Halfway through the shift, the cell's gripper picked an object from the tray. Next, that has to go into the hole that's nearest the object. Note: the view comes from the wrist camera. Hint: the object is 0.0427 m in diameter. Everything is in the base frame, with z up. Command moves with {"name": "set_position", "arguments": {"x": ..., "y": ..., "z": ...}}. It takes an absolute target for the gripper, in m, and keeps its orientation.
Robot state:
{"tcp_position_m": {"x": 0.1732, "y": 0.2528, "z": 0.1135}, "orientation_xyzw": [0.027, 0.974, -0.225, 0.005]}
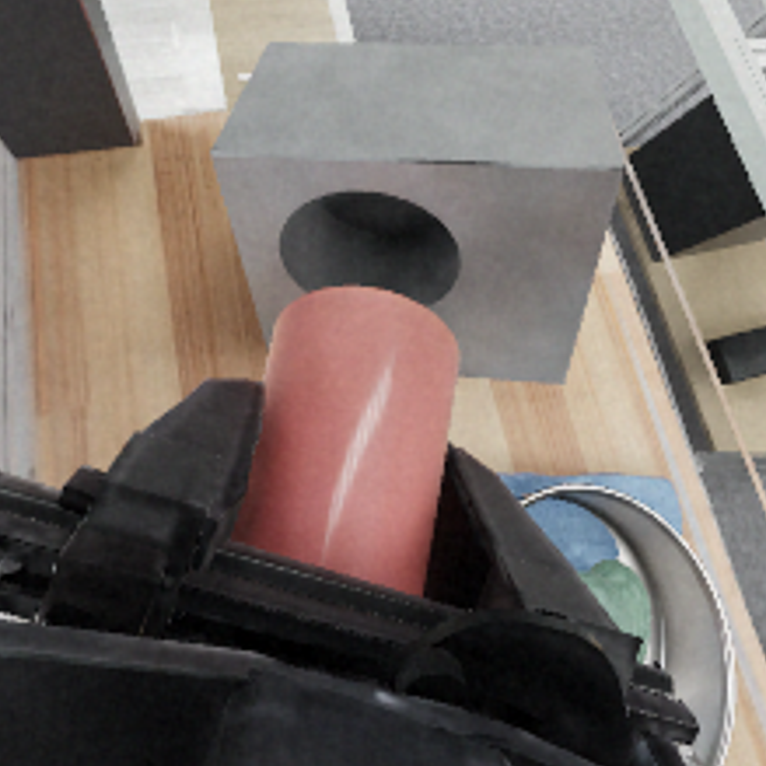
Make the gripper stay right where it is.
{"name": "set_position", "arguments": {"x": 0.1732, "y": 0.2528, "z": 0.1135}}
